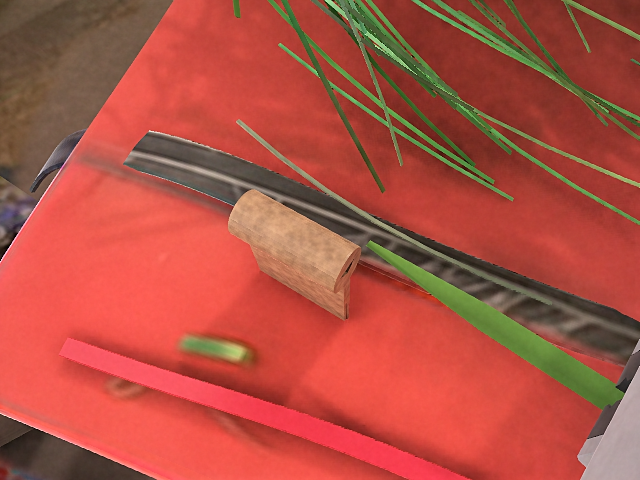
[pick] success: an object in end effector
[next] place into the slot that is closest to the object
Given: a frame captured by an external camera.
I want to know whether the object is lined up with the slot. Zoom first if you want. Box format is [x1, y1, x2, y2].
[330, 180, 470, 320]
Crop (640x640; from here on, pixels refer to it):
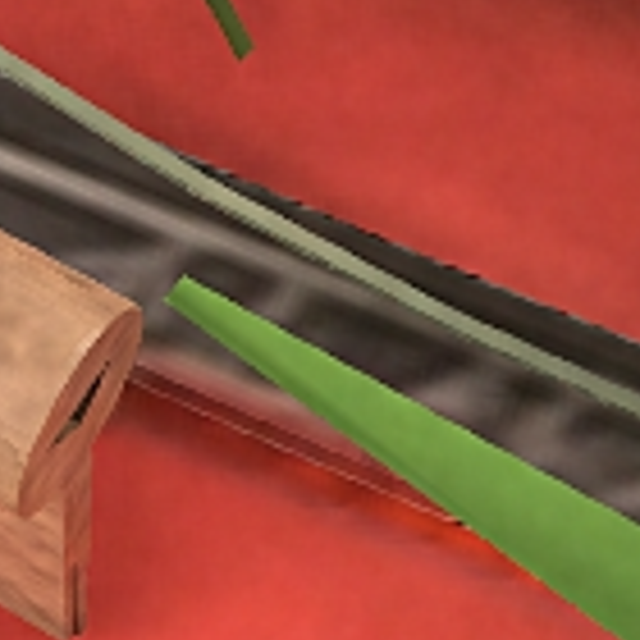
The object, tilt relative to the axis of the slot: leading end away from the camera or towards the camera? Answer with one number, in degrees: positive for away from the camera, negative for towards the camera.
1
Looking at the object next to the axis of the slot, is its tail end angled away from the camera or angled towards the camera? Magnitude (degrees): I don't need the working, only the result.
towards, 1°
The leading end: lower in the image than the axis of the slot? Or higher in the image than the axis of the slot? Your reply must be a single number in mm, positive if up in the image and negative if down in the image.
9.5
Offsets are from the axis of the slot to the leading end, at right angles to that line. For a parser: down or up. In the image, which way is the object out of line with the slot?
up
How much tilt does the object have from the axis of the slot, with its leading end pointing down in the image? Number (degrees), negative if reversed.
-4
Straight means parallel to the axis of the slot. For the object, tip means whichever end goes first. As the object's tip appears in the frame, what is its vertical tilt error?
Tip tilted up
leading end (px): (173, 289)
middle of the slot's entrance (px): (80, 413)
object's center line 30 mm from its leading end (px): (595, 557)
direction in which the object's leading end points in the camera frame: [-0.80, -0.52, 0.31]
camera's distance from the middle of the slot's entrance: 15.4 cm
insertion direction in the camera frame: [-0.84, -0.46, 0.29]
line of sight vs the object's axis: 76°
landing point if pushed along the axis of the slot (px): (159, 282)
